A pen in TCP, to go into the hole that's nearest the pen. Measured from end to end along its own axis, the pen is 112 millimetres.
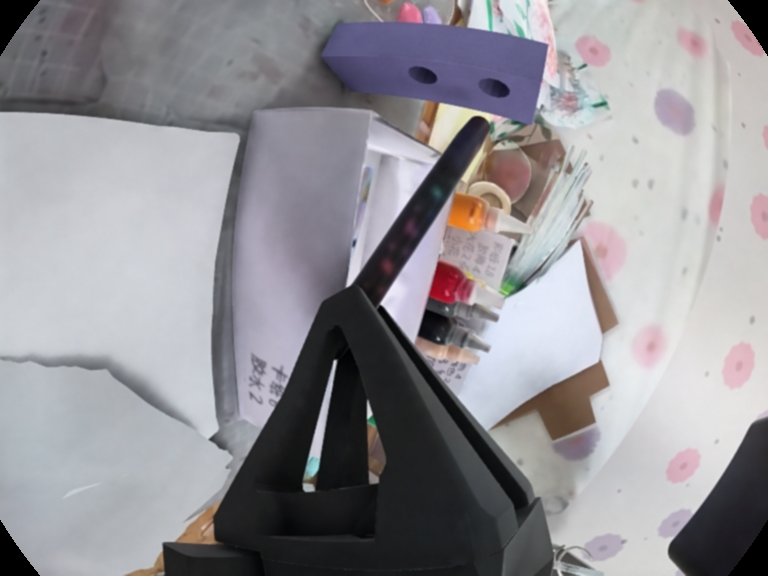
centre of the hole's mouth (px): (493, 88)
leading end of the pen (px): (482, 121)
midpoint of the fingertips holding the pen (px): (353, 302)
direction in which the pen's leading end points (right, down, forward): [0.55, -0.83, 0.10]
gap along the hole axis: 1.65 cm
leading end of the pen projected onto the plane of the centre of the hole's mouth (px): (490, 91)
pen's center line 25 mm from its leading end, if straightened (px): (466, 172)
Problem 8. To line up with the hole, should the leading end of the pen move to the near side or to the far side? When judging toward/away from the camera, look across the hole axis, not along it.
near side
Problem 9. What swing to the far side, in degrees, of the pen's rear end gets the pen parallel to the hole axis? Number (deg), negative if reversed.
15
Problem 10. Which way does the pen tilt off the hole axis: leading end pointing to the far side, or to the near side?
far side
